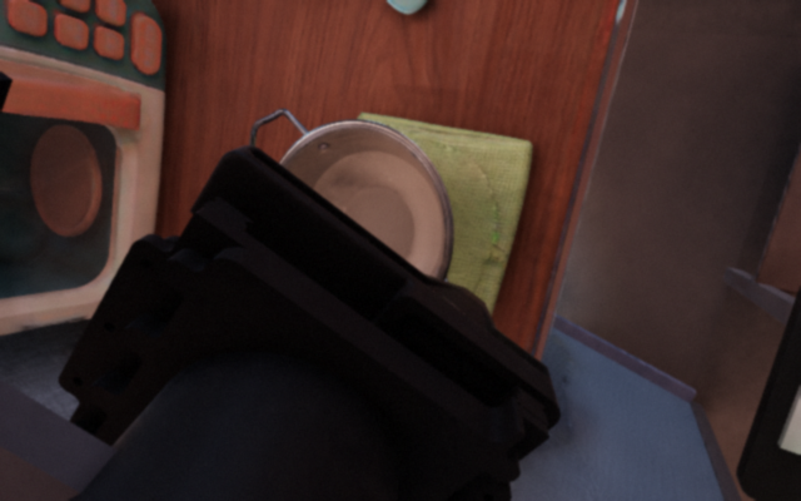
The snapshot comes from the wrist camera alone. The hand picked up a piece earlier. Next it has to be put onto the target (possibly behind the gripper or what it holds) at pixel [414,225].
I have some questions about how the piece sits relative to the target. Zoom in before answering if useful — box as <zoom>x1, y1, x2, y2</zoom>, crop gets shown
<zoom>190, 10, 610, 430</zoom>
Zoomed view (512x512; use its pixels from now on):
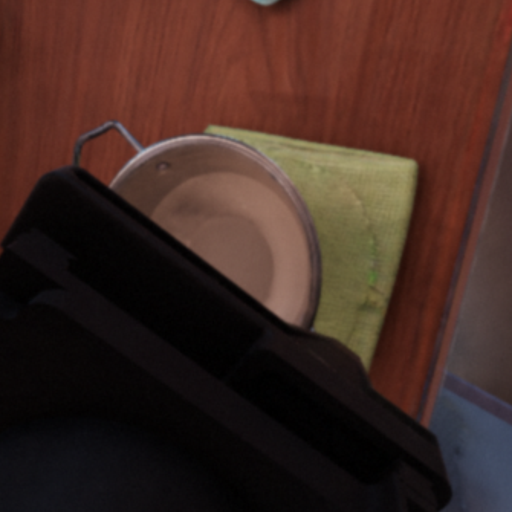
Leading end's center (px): [229, 266]
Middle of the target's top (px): [273, 263]
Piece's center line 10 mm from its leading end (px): [217, 267]
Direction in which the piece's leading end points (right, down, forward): [0.42, -0.09, 0.90]
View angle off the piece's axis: 27.5°
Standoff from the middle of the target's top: 30.0 mm
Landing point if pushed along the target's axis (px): [259, 263]
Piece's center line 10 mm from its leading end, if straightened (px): [217, 267]
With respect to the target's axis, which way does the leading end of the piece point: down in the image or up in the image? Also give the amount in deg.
0.4° up
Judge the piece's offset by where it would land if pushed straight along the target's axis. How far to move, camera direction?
6.8 mm toward the camera.
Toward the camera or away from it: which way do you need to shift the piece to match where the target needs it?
Toward
